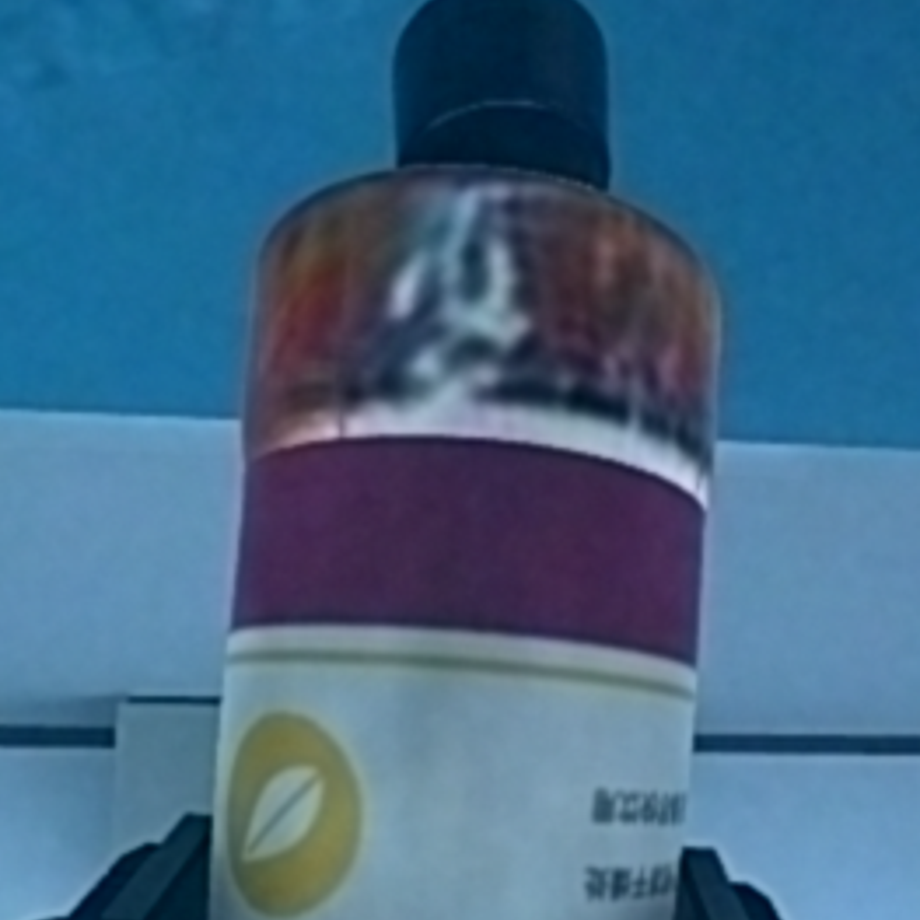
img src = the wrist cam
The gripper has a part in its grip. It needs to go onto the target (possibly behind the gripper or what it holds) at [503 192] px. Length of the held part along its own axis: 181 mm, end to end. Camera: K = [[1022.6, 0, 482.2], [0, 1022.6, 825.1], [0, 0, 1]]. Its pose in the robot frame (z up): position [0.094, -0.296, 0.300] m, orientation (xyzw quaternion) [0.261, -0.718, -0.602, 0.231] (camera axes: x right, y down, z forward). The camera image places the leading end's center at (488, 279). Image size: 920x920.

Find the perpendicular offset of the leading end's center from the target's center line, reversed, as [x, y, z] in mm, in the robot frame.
[-2.1, -1.1, 0.0]

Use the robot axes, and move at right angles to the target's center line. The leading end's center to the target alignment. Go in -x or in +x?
-x

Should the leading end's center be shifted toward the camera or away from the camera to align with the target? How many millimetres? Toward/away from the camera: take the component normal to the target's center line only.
away, 1 mm

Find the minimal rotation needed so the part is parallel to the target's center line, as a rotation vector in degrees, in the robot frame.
[14, 4, 0]

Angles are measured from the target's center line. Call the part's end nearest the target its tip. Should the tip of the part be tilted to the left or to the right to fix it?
The tip should be tilted to the left.

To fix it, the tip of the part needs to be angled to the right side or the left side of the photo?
It needs to be angled to the left side.

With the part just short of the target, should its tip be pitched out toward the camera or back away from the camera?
Back away from the camera
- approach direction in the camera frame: [-0.02, -0.99, 0.17]
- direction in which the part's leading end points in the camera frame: [0.08, -0.99, -0.06]
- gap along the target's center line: 14 mm
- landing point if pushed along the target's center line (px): (487, 189)
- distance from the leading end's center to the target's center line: 2 mm
